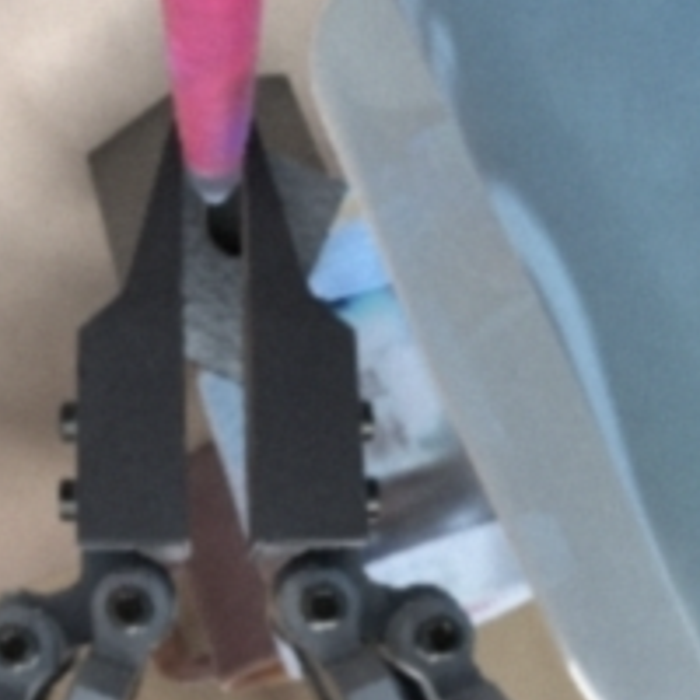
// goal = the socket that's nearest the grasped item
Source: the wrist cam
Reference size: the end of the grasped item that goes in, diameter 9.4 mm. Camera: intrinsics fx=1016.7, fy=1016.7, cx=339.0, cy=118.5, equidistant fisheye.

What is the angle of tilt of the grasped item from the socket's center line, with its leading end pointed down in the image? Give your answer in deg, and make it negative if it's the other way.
9
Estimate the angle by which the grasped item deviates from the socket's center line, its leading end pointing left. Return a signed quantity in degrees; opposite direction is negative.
1
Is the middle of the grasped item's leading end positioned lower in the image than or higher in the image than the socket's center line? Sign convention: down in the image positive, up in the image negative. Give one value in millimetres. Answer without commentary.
-4
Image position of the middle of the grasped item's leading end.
(214,191)
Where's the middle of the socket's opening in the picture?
(243,214)
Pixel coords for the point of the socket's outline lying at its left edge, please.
(201,214)
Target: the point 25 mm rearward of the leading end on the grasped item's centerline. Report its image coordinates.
(214,152)
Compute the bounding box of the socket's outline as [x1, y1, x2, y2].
[201, 173, 284, 256]
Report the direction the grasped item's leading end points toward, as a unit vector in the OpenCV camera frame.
[-0.11, 0.30, 0.95]
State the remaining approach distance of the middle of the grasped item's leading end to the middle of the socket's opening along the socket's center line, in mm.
Hard to tell from nearly end-on: roughly 0 to 12 mm. A look from the side would settle it.
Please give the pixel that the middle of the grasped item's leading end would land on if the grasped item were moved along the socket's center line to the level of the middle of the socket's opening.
(214,192)
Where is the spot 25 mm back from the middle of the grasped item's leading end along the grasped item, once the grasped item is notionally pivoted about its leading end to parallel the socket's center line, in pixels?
(211,179)
